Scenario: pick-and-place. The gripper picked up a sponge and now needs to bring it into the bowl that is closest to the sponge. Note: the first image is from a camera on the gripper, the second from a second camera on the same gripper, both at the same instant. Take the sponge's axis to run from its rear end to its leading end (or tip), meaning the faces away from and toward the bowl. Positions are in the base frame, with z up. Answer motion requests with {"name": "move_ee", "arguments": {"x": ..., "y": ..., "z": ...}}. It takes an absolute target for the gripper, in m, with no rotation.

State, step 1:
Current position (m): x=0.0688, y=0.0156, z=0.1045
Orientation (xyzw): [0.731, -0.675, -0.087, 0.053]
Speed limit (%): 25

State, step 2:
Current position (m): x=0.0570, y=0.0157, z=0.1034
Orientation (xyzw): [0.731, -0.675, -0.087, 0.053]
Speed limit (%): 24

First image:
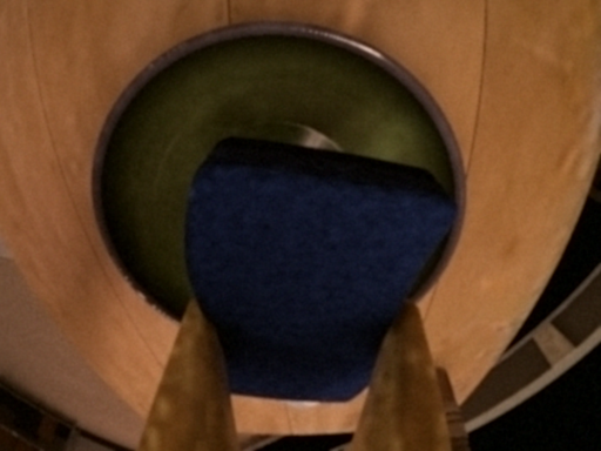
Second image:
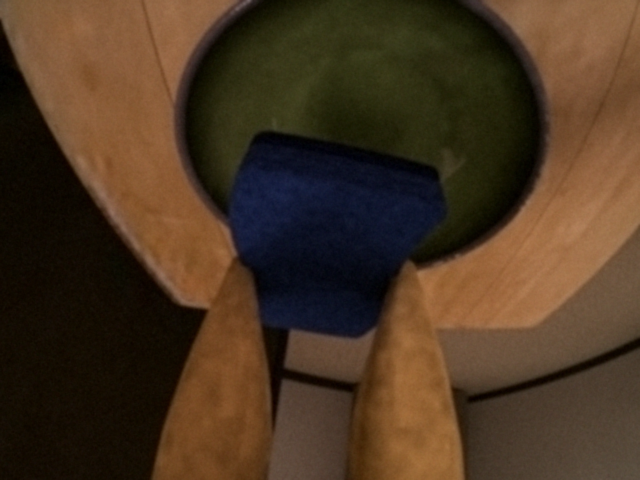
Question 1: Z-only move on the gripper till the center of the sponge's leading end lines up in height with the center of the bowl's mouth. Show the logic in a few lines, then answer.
Now at x=0.0570, y=0.0157, z=0.1034
Move by x=0.0000, y=0.0000, z=-0.0418
x: 0.0570 + 0.0000 = 0.0570
y: 0.0157 + 0.0000 = 0.0157
z: 0.1034 - 0.0418 = 0.0616
Answer: {"name": "move_ee", "arguments": {"x": 0.0570, "y": 0.0157, "z": 0.0616}}
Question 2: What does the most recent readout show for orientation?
[0.731, -0.675, -0.087, 0.053]
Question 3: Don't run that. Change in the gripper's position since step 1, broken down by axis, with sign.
x=-0.0118, y=0.0001, z=-0.0011
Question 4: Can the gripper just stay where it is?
{"name": "move_ee", "arguments": {"x": 0.0570, "y": 0.0157, "z": 0.1034}}
